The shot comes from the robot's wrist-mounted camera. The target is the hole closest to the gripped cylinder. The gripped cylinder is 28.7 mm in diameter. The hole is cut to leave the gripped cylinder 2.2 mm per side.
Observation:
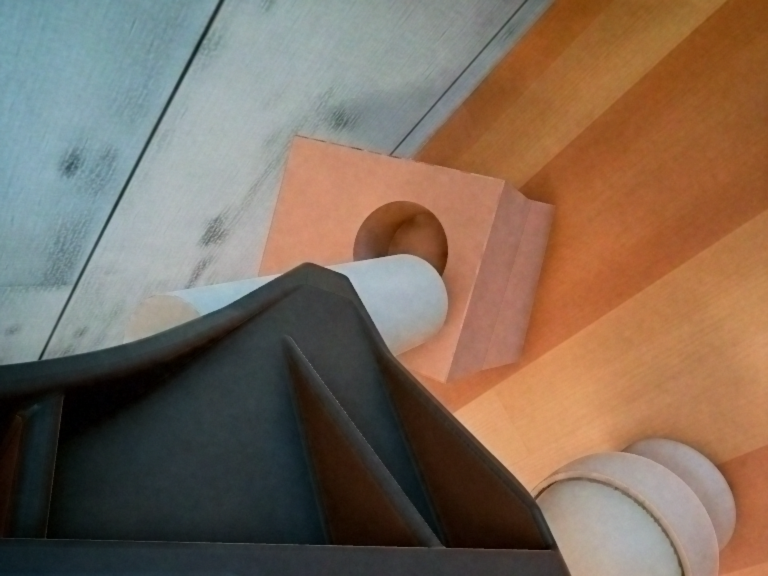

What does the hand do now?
Tilt the gripped cylinder's back end 9° up in the image and 5° towards the camera, pivoting on its leading end. Move the gripped cylinder 1.47 cm up in the image and 0.56 cm away from the camera. Then slide it straight in.
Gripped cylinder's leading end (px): (406, 300)
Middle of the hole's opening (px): (398, 252)
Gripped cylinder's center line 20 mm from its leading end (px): (372, 310)
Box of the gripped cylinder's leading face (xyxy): [367, 254, 448, 344]
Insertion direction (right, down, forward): [0.42, 0.03, 0.91]
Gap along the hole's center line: 0.28 cm
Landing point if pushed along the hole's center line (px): (409, 300)
